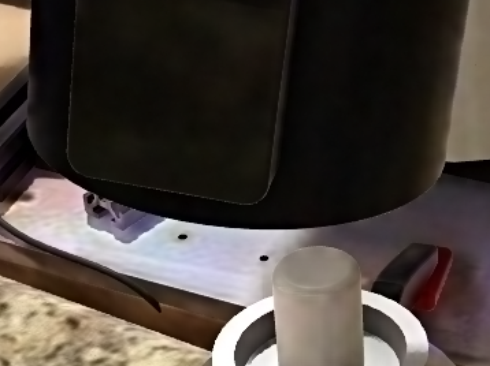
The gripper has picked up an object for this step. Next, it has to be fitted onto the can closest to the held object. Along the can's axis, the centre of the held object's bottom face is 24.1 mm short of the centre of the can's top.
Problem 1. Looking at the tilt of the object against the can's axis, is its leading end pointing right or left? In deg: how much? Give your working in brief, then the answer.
Leading end at (240, 132)
10 mm back along its center line: (247, 58)
If it were straight, that would be at (234, 61)
The difference has a component of 13.3 px right
At about 8.3 px/mm, that's 13.3 / 8.3 = 1.6 mm
Its top leans asin(1.6 / 10) = 9° that way, so its leading end points left
Final answer: Left, 9°

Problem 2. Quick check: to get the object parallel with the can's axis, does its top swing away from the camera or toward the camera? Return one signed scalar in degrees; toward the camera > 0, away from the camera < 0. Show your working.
Leading end at (240, 132)
10 mm back along its center line: (247, 58)
If it were straight, that would be at (234, 61)
The difference has a component of 3.3 px away from the camera
At about 3.82 px/mm, that's 3.3 / 3.82 = 0.9 mm
Its top leans asin(0.9 / 10) = 5° that way, so its leading end points toward the camera
Final answer: +5

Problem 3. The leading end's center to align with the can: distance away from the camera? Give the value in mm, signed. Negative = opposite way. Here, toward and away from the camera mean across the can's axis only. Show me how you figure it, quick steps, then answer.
Leading end at (240, 132), can at (315, 267)
Gap along the axis ≈ 24.1 mm
Pushed straight on, it lands at (253, 290)
Its miss has a component of 18.4 px toward the camera
Scale that way ≈ 4.34 px/mm
Offset = 18.4 / 4.34 = 4.2 mm
Final answer: +4.2

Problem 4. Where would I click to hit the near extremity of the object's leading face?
(246, 231)

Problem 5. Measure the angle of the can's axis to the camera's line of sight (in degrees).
55°
